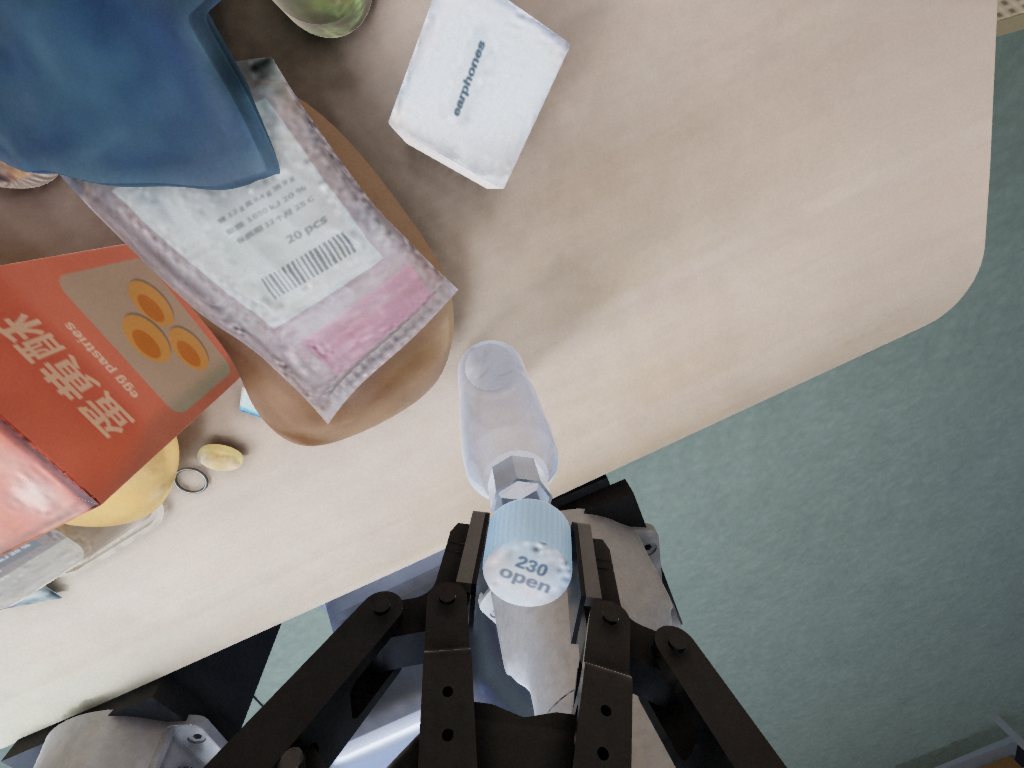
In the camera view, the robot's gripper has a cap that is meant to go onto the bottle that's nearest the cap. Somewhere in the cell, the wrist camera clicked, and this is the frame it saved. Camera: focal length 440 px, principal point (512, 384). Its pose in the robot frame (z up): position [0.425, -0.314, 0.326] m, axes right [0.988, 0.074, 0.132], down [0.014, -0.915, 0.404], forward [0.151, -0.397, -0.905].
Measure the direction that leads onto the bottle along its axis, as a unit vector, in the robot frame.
[0.00, 0.00, -1.00]
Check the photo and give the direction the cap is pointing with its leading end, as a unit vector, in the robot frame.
[0.20, -0.03, -0.98]
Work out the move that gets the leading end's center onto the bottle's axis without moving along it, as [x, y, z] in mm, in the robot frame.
[0.8, -3.3, 0.0]
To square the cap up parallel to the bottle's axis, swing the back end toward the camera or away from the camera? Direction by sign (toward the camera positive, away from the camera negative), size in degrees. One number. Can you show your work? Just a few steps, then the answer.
Leading end at (528, 532)
20 mm back along its center line: (527, 569)
If it were straight, that would be at (537, 571)
The difference has a component of 3.3 px toward the camera
At about 2.0 px/mm, that's 3.3 / 2.0 = 1.6 mm
Its back end leans asin(1.6 / 20) = 5° that way, so its leading end points away from the camera
Answer: -5
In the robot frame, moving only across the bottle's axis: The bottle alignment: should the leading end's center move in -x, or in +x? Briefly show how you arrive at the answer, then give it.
Move right ≈ -0.1 mm, along [0.96, 0.26, 0.00]
Move away from the camera ≈ 3.4 mm, along [0.26, -0.96, 0.00]
x: -0.1 × 0.96 + 3.4 × 0.26 = 0.8 mm
Answer: +x
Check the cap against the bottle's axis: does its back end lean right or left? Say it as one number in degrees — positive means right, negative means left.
-11
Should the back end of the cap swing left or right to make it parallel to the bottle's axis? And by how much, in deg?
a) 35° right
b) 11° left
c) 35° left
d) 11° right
d
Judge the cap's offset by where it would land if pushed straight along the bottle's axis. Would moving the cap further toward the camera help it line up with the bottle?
No
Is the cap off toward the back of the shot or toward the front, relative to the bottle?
Toward the front
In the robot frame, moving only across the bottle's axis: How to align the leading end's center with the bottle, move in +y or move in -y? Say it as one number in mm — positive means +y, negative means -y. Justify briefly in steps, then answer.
Move right ≈ -0.1 mm, along [0.96, 0.26, 0.00]
Move away from the camera ≈ 3.4 mm, along [0.26, -0.96, 0.00]
y: -0.1 × 0.26 + 3.4 × -0.96 = -3.3 mm
Answer: -3.3
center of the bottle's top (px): (521, 503)
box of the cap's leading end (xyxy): [487, 497, 570, 565]
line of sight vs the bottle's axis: 40°
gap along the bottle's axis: 21.9 mm
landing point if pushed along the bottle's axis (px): (520, 497)
